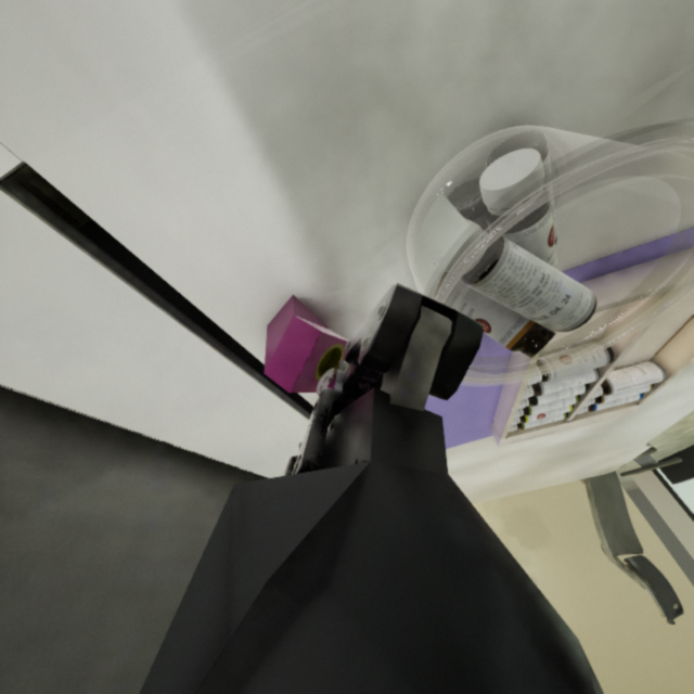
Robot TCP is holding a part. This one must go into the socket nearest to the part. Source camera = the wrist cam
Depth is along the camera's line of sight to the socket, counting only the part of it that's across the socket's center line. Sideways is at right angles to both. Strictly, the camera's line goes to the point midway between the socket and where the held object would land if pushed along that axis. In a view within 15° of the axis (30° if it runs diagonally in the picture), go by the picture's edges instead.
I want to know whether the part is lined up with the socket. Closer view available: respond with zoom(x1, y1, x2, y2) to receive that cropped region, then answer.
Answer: zoom(270, 320, 390, 440)
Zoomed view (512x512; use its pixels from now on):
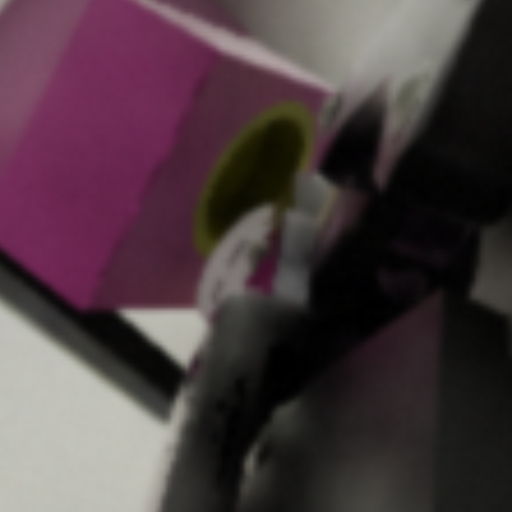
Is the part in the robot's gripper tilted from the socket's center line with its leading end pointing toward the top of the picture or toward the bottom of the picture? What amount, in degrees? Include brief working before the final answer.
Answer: Leading end at [243, 264]
10 mm back along its center line: [293, 298]
If it were straight, that would be at [293, 299]
The difference has a component of 1.0 px toward the top of the picture
At about 6.82 px/mm, that's 1.0 / 6.82 = 0.1 mm
Its rear end leans asin(0.1 / 10) = 1° that way, so its leading end points toward the bottom of the picture
=> 1° down
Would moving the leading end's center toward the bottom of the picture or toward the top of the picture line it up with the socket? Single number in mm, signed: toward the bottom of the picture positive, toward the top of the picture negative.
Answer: -11.7
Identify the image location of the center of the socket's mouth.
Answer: [256, 182]
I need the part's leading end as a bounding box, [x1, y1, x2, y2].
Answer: [196, 204, 287, 323]
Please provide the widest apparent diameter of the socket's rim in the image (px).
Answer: 146
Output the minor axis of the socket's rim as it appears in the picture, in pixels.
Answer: 67
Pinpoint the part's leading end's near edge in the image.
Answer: [215, 248]
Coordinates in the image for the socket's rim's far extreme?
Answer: [282, 201]
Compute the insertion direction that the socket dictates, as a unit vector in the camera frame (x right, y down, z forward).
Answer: [-0.77, -0.46, 0.44]
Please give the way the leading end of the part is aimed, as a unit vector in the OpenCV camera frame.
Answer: [-0.77, -0.44, 0.46]
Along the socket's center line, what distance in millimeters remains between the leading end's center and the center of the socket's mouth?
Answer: 7.0 mm
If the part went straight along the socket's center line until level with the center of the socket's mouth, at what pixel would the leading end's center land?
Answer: [210, 241]
